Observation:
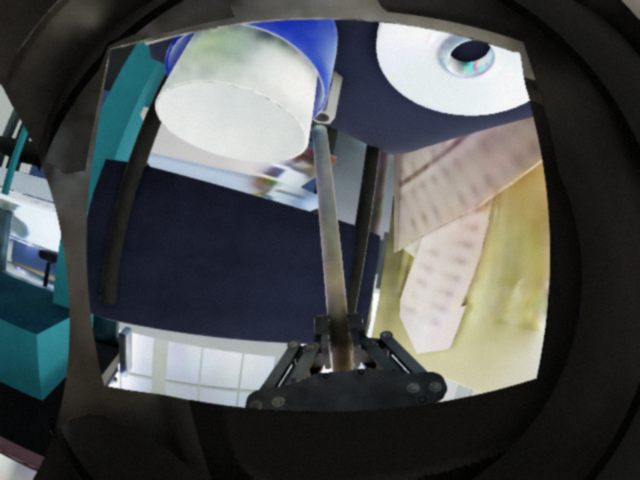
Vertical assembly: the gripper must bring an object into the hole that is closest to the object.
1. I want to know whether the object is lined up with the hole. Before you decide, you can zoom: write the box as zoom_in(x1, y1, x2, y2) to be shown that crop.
zoom_in(280, 80, 380, 180)
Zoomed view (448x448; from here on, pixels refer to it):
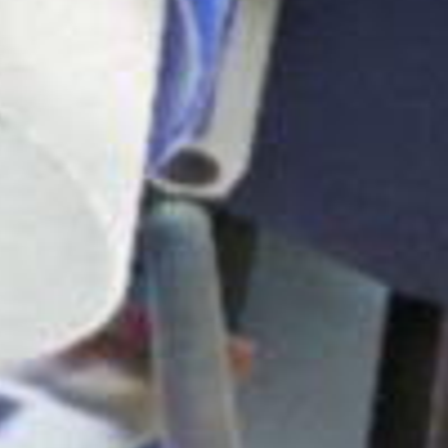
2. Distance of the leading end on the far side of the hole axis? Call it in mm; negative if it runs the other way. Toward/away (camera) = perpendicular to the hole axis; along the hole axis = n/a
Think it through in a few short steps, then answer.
Leading end at x=175, y=223, hole at x=185, y=167
Gap along the axis ≈ 12.7 mm
Pushed straight in, it lands at x=187, y=169
Its miss has a component of 1.4 px farther from the camera
Scale that way ≈ 2.6 px/mm
Offset = 1.4 / 2.6 = 0.5 mm
Final answer: 0.5
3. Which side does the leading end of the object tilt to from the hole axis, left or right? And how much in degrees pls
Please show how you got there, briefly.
Leading end at x=175, y=223
30 mm back along its center line: x=188, y=342
If it were straight, that would be at x=147, y=360
The difference has a component of 36.4 px right
At about 5.48 px/mm, that's 36.4 / 5.48 = 6.6 mm
Its tail end leans asin(6.6 / 30) = 13° that way, so its leading end points left
Final answer: left, 13°
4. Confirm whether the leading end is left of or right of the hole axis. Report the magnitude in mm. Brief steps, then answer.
Leading end at x=175, y=223, hole at x=185, y=167
Gap along the axis ≈ 12.7 mm
Pushed straight in, it lands at x=187, y=169
Its miss has a component of 1.6 px right
Scale that way ≈ 5.08 px/mm
Offset = 1.6 / 5.08 = 0.3 mm
Final answer: right, 0.3 mm
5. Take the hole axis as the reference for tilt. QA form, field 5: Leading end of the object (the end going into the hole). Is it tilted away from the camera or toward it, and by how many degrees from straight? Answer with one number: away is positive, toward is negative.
15°
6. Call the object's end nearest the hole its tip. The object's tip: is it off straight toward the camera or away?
Away, by 15°.
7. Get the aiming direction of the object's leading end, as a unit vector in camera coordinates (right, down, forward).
[-0.08, -0.93, 0.35]
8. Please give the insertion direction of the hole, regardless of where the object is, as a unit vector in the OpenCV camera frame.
[0.18, -0.98, 0.12]
